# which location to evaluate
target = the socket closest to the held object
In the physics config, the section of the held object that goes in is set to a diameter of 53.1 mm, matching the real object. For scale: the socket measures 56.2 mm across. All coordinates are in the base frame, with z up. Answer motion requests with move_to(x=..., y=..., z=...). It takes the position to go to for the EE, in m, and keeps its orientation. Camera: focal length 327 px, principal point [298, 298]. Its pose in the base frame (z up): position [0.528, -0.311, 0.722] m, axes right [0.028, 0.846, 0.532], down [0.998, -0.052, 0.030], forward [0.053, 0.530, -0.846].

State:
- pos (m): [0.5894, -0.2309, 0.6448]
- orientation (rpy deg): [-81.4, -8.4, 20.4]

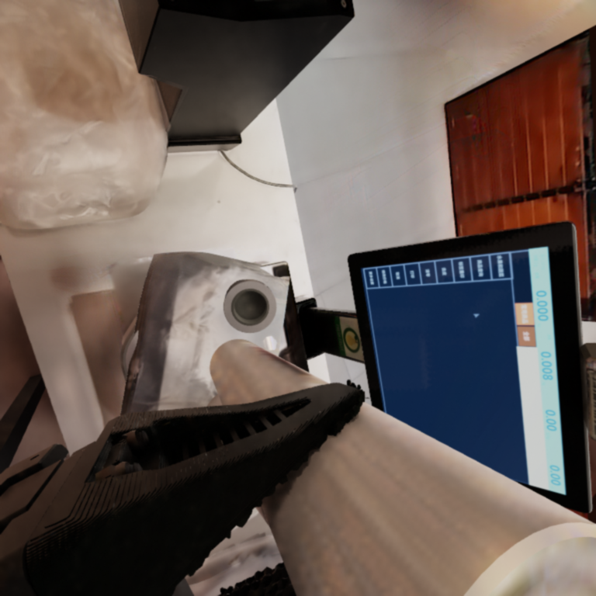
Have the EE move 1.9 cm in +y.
move_to(x=0.5894, y=-0.2119, z=0.6448)
